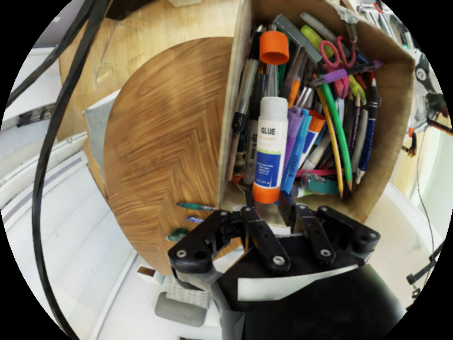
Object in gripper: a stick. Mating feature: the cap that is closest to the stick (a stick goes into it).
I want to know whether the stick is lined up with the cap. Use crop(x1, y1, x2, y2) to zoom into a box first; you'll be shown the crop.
crop(190, 0, 370, 180)
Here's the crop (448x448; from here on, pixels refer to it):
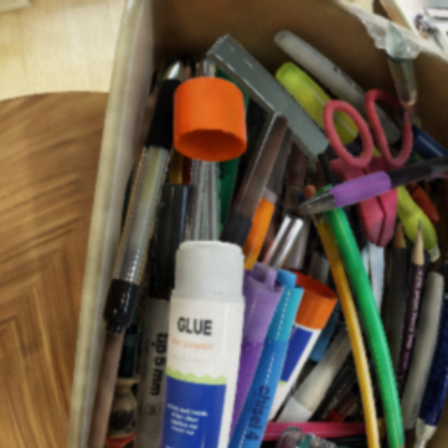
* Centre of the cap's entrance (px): (210, 146)
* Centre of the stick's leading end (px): (210, 244)
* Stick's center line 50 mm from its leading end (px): (203, 381)
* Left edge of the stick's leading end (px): (179, 242)
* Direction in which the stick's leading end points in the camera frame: [0.01, -0.95, -0.32]
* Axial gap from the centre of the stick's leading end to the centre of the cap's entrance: 40.8 mm
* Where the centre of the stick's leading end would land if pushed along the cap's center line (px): (209, 146)
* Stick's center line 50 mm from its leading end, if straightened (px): (202, 384)
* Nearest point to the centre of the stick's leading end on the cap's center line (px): (210, 244)
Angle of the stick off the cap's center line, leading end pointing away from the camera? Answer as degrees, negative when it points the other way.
-8
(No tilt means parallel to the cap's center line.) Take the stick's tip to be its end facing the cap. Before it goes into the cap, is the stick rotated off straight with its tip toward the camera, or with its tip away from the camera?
It's rotated with its tip toward the camera.
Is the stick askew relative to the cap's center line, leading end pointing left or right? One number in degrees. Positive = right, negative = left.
0
